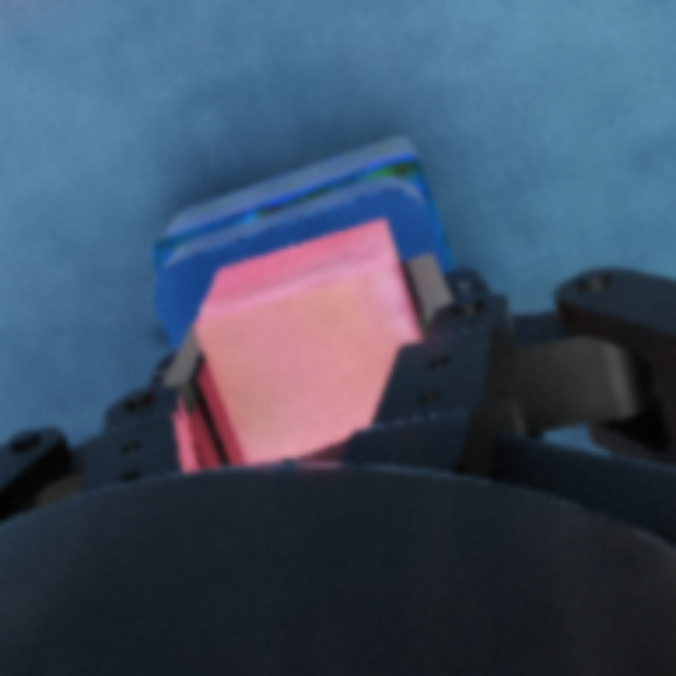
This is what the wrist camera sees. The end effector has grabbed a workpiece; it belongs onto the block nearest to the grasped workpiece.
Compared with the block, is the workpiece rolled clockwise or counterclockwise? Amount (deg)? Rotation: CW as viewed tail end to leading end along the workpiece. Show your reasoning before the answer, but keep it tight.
Across its leading end, its midline runs from (245, 347) to (410, 298)
Matched to the block, that would run from (246, 349) to (409, 295)
So it's rolled about 2° clockwise
Final answer: clockwise, 2°
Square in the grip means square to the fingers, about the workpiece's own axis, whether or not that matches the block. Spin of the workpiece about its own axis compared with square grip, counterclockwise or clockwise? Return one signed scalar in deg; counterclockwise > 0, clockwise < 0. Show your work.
Across its leading end, its midline runs from (245, 347) to (410, 298)
Square in the fingers, that would run from (245, 346) to (410, 298)
So it's rolled about 0°
Final answer: 0
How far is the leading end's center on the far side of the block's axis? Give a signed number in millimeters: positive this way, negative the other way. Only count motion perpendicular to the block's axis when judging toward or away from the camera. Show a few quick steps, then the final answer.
Leading end at (327, 323), block at (326, 359)
Gap along the axis ≈ 2.5 mm
Pushed straight on, it lands at (327, 319)
Its miss has a component of 39.7 px toward the camera
Scale that way ≈ 4.51 px/mm
Offset = 39.7 / 4.51 = 8.8 mm
Final answer: -8.8
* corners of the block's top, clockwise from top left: (139, 272), (418, 176), (505, 436), (244, 517)
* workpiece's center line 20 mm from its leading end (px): (326, 357)
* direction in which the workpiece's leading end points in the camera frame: [0.00, -0.15, 0.99]
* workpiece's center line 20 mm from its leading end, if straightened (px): (325, 357)
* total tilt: 1°
